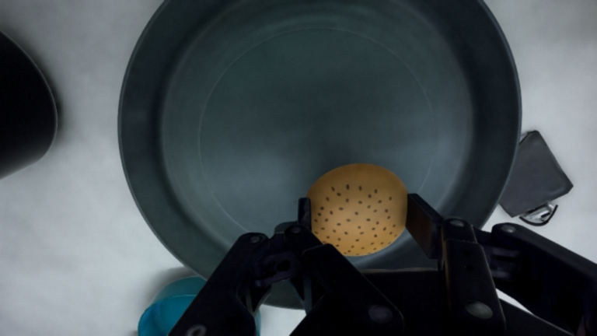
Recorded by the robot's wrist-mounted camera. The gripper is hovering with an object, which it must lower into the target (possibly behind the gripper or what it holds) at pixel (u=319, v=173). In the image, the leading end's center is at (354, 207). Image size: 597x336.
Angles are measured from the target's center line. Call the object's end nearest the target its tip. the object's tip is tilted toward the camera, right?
yes
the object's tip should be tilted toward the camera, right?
no
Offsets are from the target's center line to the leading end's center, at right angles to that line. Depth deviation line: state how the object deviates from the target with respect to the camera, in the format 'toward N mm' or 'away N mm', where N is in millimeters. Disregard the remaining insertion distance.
away 28 mm
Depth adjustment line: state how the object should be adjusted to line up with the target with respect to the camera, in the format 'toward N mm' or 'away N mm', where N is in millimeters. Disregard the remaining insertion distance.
toward 28 mm
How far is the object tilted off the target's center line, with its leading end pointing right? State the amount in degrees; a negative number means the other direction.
0
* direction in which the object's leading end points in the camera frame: [-0.03, -0.45, 0.89]
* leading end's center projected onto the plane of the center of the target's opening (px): (353, 202)
